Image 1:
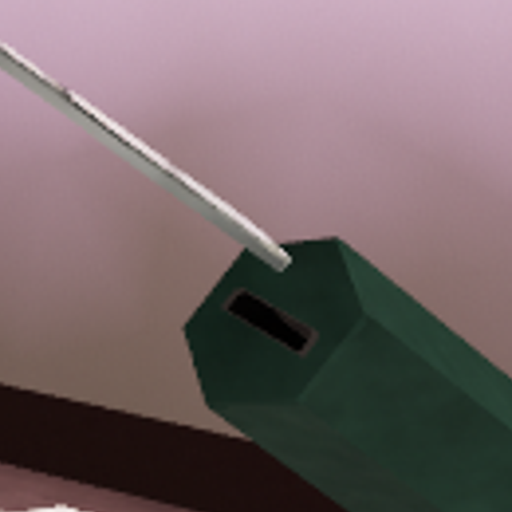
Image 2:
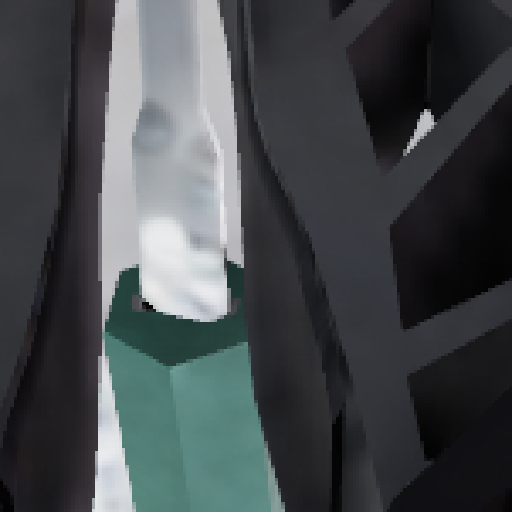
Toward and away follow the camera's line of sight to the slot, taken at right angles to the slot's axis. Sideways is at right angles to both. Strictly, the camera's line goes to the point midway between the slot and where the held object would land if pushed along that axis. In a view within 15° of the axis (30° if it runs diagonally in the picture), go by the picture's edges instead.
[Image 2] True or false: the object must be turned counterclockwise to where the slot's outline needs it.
True

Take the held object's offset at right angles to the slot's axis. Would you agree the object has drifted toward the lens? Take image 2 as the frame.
Yes

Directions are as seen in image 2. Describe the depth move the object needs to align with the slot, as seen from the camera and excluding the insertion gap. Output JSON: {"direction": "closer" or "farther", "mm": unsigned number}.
{"direction": "farther", "mm": 4.4}

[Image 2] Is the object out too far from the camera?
No

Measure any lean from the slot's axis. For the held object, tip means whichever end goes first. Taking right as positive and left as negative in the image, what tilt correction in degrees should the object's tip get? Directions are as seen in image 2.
3.4°

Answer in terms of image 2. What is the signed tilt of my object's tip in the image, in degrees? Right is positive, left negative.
-3.4°

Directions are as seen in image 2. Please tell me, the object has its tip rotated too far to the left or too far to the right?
Too far to the left.
